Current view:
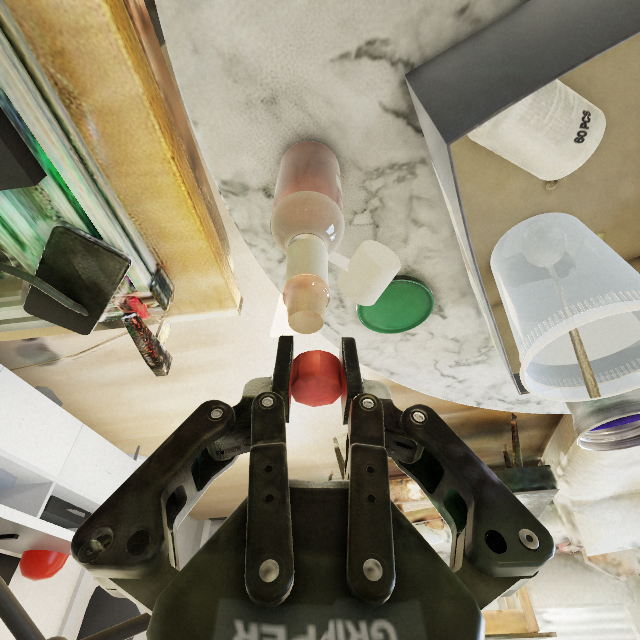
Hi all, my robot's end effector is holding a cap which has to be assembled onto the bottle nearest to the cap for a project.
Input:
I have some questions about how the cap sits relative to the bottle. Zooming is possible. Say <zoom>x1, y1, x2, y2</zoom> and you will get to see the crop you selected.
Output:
<zoom>230, 250, 380, 400</zoom>
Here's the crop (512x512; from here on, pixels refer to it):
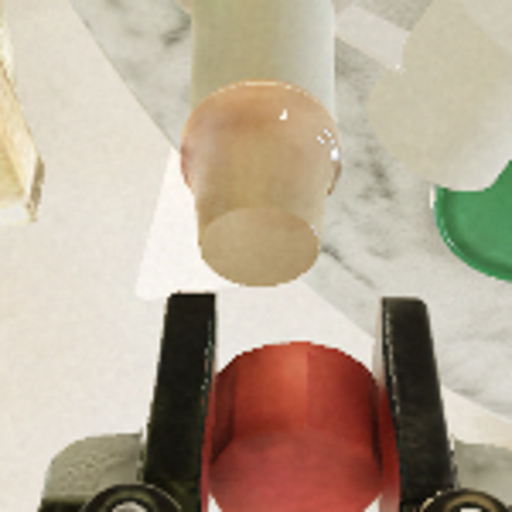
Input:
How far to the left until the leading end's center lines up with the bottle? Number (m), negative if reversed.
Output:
0.0053
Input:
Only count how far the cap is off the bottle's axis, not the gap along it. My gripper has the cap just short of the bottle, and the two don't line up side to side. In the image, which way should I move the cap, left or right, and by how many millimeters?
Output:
Left, 5.3 mm
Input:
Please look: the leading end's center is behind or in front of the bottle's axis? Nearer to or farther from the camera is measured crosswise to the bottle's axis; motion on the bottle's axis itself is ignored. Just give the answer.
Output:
Behind
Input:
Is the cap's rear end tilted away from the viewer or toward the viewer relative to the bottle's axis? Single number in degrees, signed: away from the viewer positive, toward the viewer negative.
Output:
-4
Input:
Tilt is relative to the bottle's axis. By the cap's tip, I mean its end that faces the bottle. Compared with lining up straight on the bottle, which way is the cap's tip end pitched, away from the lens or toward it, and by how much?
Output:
Away from the lens, 4°
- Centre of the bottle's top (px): [259, 248]
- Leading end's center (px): [294, 399]
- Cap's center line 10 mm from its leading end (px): [294, 456]
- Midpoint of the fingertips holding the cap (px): [292, 342]
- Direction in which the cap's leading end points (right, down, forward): [0.00, -0.68, 0.73]
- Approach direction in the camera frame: [-0.01, -0.73, 0.69]
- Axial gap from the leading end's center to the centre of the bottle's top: 0.0219 m
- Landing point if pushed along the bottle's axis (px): [294, 282]
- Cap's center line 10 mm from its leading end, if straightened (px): [294, 459]
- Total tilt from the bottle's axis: 4°
